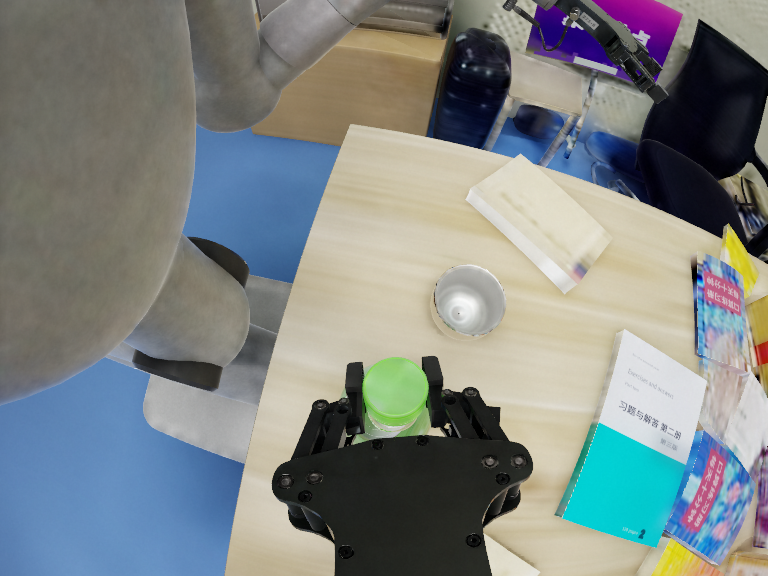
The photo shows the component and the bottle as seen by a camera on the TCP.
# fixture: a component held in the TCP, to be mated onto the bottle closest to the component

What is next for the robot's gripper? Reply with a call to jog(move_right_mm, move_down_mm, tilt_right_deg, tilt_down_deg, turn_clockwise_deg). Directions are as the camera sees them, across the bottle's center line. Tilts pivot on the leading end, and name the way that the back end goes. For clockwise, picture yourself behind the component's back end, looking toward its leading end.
jog(0.6, 5.0, 5, 13, 0)

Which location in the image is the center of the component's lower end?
(395, 396)

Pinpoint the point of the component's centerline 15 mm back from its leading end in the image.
(394, 387)

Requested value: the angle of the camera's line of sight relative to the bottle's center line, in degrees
5 deg

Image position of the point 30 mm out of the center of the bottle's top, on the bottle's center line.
(401, 404)

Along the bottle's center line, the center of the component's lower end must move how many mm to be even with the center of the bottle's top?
Hard to tell from nearly end-on: about 0 to 11 mm. A side view would help.

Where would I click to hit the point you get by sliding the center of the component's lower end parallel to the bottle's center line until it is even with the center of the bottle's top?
(393, 397)
